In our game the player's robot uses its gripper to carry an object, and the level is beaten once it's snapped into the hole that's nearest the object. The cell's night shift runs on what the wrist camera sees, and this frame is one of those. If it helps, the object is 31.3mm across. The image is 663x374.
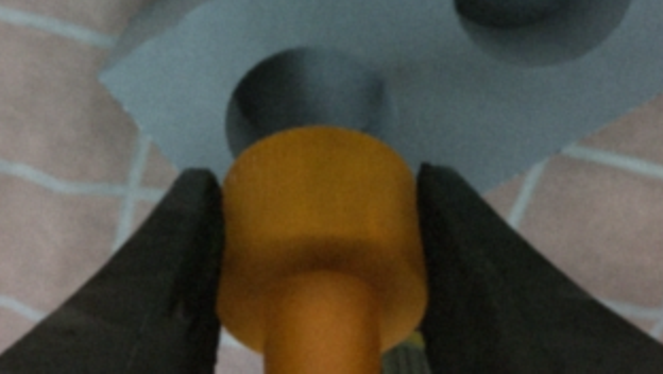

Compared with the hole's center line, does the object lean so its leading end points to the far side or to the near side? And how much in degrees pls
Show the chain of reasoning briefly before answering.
Leading end at (318, 197)
20 mm back along its center line: (322, 310)
If it were straight, that would be at (323, 284)
The difference has a component of 28.2 px to the far side
At about 6.06 px/mm, that's 28.2 / 6.06 = 4.7 mm
Its rear end leans asin(4.7 / 20) = 14° that way, so its leading end points to the near side
=> Near side, 14 degrees

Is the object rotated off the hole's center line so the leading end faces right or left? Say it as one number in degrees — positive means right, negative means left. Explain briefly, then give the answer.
Leading end at (318, 197)
20 mm back along its center line: (322, 310)
If it were straight, that would be at (323, 284)
The difference has a component of 2.8 px left
At about 7.4 px/mm, that's 2.8 / 7.4 = 0.4 mm
Its rear end leans asin(0.4 / 20) = 1° that way, so its leading end points right
=> 1

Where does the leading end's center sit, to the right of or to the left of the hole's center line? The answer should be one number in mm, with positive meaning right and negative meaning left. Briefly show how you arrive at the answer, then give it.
Leading end at (318, 197), hole at (311, 126)
Gap along the axis ≈ 22.3 mm
Pushed straight in, it lands at (314, 129)
Its miss has a component of 2.6 px right
Scale that way ≈ 5.29 px/mm
Offset = 2.6 / 5.29 = 0.5 mm
=> 0.5

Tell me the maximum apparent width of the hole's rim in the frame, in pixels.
173 px

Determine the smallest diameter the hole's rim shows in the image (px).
154 px

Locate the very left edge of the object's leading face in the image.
(221, 201)

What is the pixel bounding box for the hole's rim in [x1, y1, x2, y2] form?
[225, 46, 398, 200]

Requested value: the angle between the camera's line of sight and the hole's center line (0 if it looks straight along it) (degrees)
29 degrees
